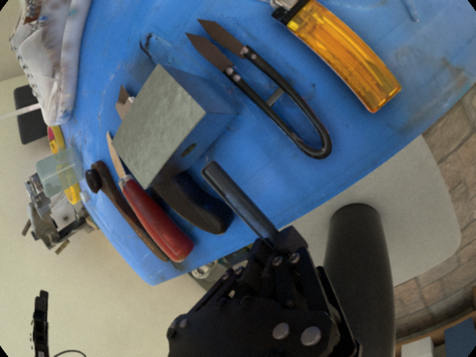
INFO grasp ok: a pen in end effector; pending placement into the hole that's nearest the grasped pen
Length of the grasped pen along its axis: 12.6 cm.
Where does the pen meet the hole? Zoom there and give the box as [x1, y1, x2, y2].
[170, 100, 290, 220]
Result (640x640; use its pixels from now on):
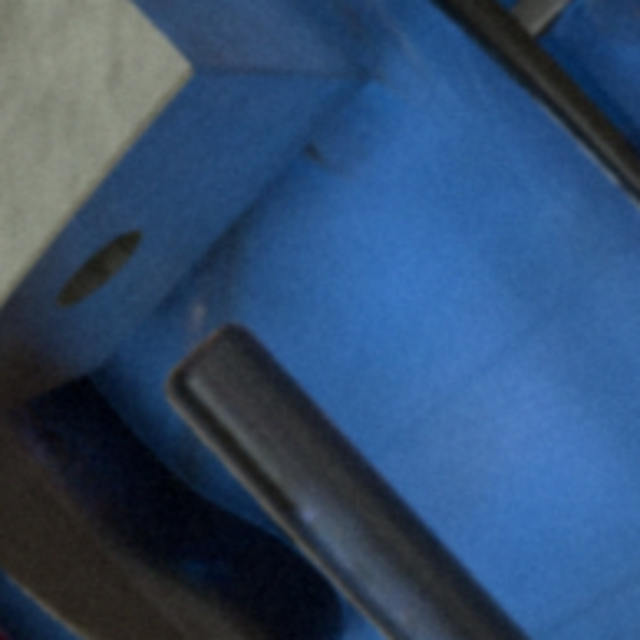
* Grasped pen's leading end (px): (195, 347)
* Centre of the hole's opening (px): (100, 269)
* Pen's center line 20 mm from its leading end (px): (332, 500)
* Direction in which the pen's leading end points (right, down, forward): [-0.66, -0.74, -0.14]
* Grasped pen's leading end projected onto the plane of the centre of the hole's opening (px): (102, 241)
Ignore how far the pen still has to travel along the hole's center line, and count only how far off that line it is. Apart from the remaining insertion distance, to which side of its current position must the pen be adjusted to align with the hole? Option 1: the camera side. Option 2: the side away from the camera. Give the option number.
2
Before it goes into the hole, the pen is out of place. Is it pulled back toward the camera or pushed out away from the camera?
Pulled back
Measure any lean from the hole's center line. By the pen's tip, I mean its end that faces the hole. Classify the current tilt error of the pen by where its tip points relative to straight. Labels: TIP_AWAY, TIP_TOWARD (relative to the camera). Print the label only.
TIP_TOWARD
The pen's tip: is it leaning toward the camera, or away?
toward
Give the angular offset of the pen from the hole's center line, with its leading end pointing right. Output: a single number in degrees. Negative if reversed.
0
